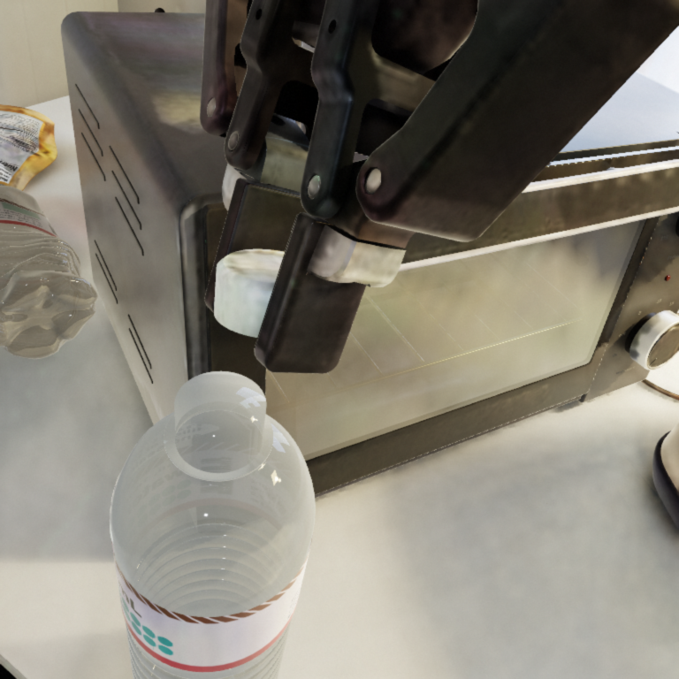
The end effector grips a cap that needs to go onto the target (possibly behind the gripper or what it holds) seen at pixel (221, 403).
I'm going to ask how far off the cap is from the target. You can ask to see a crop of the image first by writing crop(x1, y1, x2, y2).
crop(110, 170, 420, 480)
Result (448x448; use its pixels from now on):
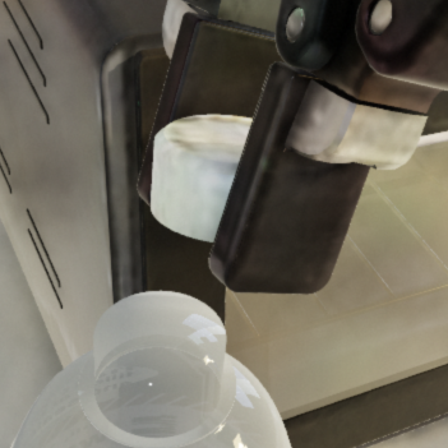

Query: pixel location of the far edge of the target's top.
(165, 290)

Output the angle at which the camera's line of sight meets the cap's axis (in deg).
65

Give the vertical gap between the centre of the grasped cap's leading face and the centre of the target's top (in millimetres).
21

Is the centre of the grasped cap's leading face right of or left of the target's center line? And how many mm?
10 mm right

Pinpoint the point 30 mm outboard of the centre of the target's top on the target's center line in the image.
(166, 211)

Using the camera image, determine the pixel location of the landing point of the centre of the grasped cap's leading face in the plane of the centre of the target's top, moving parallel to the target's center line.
(218, 291)

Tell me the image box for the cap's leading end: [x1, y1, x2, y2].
[150, 180, 300, 244]

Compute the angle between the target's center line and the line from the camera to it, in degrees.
42

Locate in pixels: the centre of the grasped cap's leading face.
(226, 210)

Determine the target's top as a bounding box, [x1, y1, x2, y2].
[93, 290, 226, 387]

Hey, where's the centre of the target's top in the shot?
(160, 336)

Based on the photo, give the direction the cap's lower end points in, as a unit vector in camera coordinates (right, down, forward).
[-0.14, 0.89, 0.44]

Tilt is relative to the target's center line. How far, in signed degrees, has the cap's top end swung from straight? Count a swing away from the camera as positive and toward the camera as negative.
+15°

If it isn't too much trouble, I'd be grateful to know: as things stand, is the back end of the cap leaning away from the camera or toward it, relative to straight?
Away

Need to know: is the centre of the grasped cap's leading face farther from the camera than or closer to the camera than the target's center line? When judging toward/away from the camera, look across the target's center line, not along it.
Farther

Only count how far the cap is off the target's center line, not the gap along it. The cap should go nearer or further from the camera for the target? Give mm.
Nearer, 13 mm.

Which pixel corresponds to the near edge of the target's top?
(155, 388)
